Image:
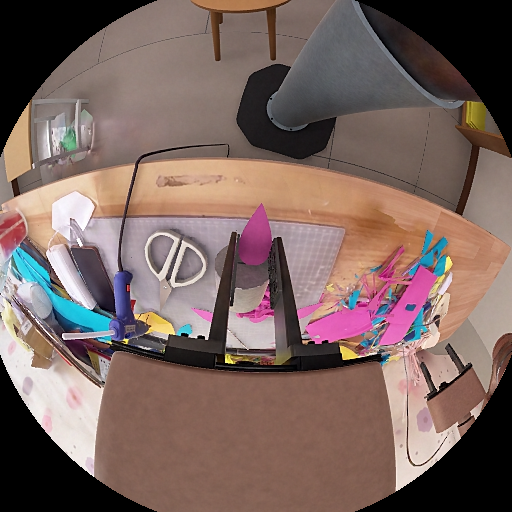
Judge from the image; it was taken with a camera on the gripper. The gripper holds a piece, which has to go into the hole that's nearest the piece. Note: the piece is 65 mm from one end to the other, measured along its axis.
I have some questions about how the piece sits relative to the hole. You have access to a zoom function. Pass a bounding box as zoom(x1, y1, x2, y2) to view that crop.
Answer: zoom(200, 180, 300, 280)
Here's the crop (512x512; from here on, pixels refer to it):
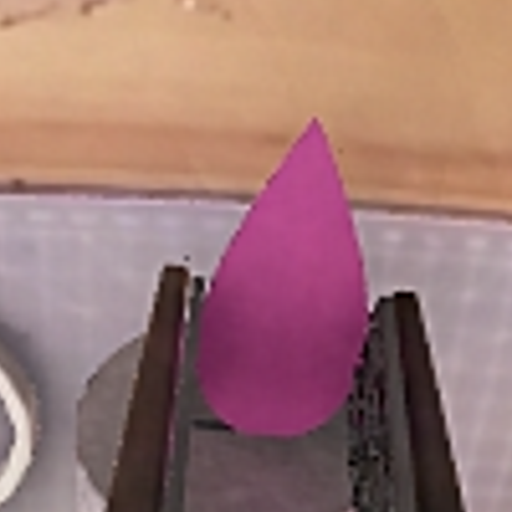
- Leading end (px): [266, 434]
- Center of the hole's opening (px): [225, 426]
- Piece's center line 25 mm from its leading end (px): [282, 334]
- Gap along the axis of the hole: 2.6 mm
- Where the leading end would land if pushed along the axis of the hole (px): [265, 442]
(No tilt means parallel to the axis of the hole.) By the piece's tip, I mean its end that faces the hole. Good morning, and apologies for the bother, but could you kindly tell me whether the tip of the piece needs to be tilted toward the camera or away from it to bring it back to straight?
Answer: Away
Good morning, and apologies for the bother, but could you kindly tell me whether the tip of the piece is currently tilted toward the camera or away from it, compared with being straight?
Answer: Toward
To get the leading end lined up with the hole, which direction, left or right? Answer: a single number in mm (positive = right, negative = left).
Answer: -7.4
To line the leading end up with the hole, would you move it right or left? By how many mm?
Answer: 7.4 mm left
